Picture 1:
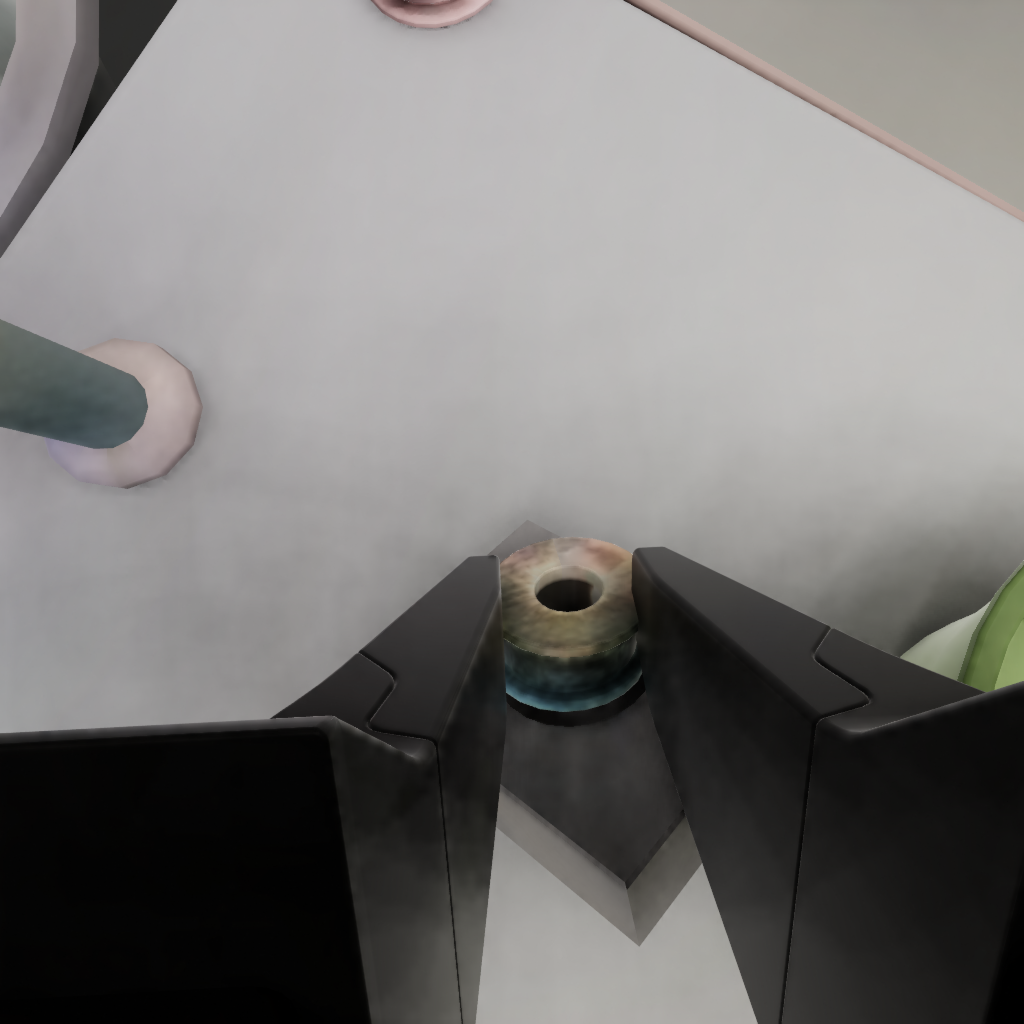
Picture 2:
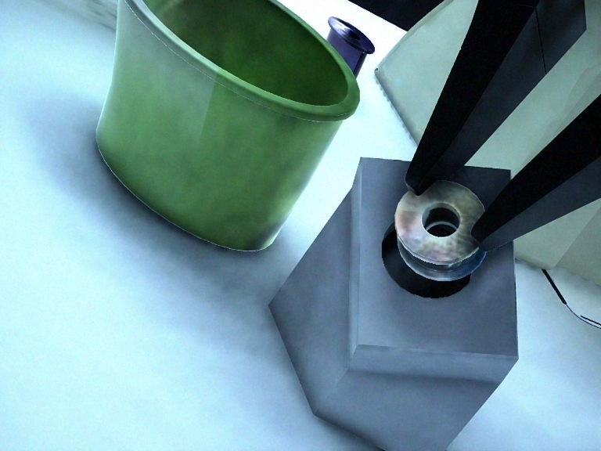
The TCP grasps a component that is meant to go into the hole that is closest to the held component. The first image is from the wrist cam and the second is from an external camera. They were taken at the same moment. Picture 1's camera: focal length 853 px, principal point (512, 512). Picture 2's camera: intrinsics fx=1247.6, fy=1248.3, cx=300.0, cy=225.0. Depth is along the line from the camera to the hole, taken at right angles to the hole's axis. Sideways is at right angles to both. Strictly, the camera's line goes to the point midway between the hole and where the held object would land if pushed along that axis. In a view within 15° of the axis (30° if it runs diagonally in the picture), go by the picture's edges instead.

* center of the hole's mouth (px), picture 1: (574, 655)
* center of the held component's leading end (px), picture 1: (567, 650)
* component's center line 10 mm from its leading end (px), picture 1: (563, 597)
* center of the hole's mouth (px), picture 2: (429, 253)
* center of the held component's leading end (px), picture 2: (442, 240)
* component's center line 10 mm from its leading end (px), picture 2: (444, 222)
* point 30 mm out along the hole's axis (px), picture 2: (454, 198)
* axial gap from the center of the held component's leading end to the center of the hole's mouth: 4.8 mm
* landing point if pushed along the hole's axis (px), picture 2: (438, 248)
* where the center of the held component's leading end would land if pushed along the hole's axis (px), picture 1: (572, 670)
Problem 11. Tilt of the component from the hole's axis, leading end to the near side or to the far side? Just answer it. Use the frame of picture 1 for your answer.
near side
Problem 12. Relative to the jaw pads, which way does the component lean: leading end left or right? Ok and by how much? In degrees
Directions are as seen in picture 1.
right, 3.2 degrees
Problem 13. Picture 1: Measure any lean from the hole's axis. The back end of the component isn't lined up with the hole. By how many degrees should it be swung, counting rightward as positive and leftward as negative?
-6.2°
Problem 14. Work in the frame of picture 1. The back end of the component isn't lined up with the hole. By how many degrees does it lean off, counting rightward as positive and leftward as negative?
+6.2°
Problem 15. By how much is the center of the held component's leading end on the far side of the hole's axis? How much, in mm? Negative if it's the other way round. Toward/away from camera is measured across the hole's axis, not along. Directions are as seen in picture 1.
-2.7
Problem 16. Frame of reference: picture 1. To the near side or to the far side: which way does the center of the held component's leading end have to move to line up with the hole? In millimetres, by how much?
far side, 2.7 mm
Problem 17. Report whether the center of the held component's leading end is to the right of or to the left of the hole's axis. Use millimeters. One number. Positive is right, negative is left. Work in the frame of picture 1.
-0.8
